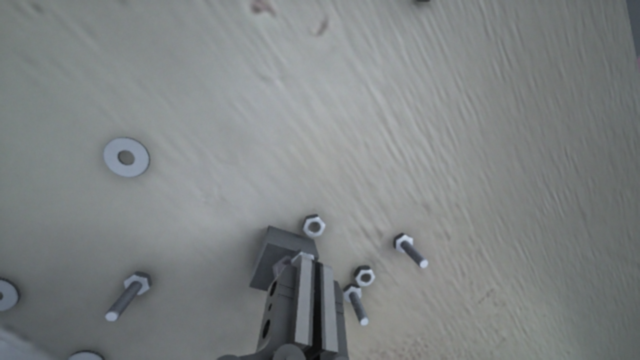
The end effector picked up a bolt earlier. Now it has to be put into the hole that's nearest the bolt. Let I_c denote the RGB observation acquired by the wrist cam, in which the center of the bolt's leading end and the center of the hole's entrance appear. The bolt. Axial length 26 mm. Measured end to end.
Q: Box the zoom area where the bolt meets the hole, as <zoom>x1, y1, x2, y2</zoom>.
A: <zoom>240, 210, 340, 310</zoom>
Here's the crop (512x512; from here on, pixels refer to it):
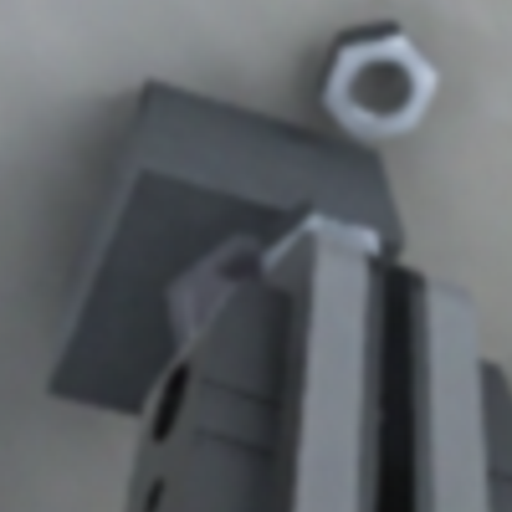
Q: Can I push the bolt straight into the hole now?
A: Not yet. Move the bolt 7.7 mm to the left and 6.8 mm further from the camera. Then slide it straight in.
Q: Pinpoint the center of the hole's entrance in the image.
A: (250, 310)
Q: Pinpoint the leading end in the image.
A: (317, 250)
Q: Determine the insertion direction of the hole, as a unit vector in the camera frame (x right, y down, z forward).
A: [-0.17, -0.26, 0.95]
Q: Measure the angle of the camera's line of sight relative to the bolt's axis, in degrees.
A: 34
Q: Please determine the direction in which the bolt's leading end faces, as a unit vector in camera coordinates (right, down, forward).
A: [-0.20, -0.26, 0.94]
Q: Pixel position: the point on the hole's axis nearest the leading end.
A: (251, 320)
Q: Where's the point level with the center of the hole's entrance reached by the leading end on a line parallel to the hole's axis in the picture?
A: (315, 241)
